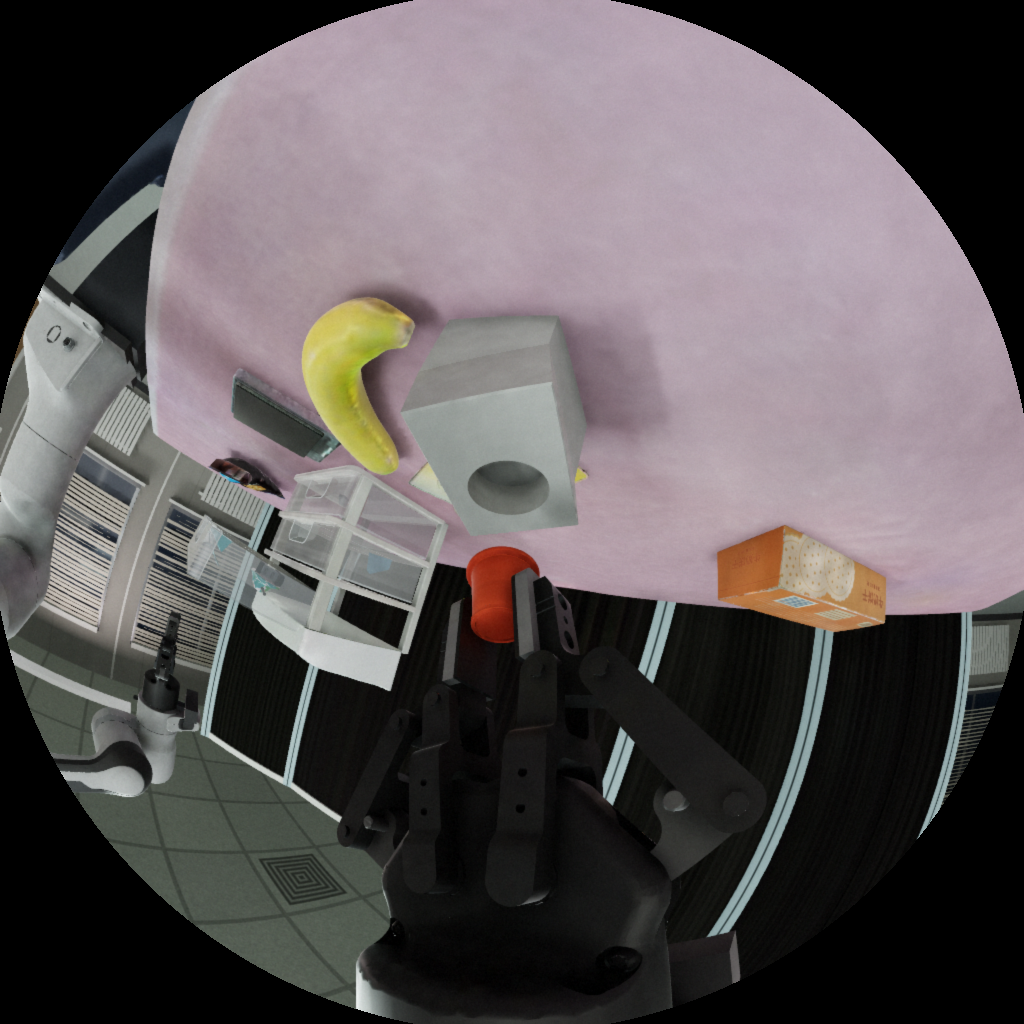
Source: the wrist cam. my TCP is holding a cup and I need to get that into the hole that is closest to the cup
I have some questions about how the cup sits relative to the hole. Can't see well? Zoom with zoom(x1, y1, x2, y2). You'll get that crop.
zoom(380, 430, 690, 740)
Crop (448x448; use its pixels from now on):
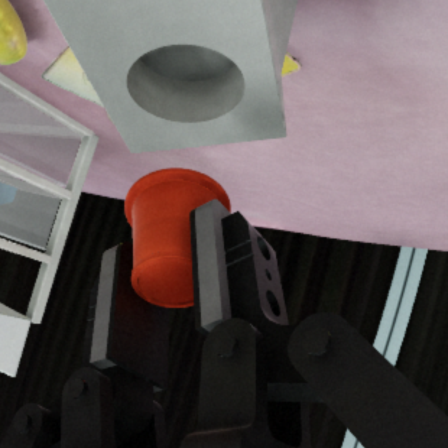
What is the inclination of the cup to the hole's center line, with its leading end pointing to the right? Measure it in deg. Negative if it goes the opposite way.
0
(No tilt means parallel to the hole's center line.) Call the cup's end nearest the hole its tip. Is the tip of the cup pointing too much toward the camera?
No
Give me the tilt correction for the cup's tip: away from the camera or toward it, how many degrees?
Toward the camera, 19°
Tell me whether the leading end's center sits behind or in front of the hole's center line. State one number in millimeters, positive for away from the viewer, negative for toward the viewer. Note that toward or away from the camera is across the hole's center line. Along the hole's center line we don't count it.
+21.8
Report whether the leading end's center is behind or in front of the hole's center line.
behind
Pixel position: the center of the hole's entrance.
(185, 86)
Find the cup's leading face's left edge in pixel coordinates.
(125, 203)
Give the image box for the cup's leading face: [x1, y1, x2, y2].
[125, 166, 230, 243]
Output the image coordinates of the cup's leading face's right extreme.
(230, 210)
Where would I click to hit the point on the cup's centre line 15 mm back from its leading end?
(175, 245)
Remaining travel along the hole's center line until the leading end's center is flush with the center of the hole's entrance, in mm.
27.8 mm
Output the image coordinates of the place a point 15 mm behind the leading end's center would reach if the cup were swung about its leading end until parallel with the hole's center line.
(174, 254)
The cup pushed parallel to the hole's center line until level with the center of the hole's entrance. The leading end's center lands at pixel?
(182, 130)
